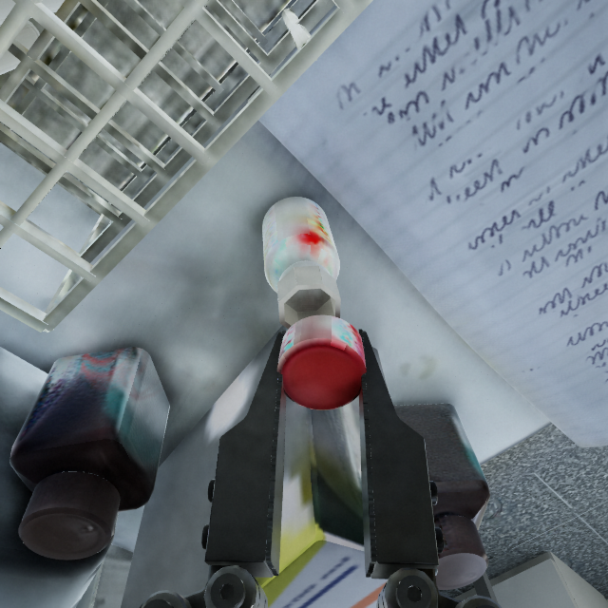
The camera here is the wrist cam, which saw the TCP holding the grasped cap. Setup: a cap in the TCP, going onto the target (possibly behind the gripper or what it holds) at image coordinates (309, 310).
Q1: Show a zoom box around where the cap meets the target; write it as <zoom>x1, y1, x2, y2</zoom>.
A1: <zoom>180, 230, 380, 430</zoom>
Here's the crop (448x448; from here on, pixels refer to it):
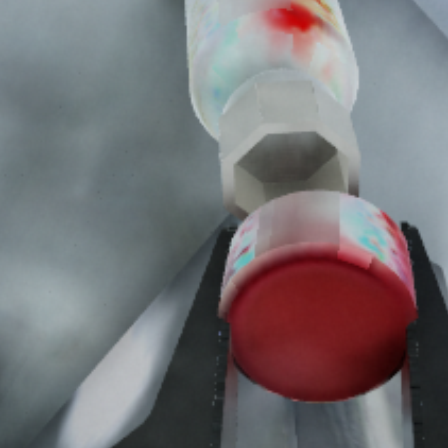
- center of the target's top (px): [291, 180]
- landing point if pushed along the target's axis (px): [315, 244]
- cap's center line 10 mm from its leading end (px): [317, 316]
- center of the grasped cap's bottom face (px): [319, 267]
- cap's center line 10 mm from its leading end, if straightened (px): [329, 321]

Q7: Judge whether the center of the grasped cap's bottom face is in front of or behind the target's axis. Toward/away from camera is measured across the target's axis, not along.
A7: behind

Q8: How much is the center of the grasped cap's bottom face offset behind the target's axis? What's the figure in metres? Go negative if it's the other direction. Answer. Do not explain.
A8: 0.0104

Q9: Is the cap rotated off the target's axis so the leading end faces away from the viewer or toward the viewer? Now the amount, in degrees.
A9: away, 5.6°

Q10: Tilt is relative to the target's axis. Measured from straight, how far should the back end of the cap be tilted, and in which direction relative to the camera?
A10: 5.6°, away from the camera
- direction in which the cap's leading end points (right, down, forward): [0.05, -0.49, 0.87]
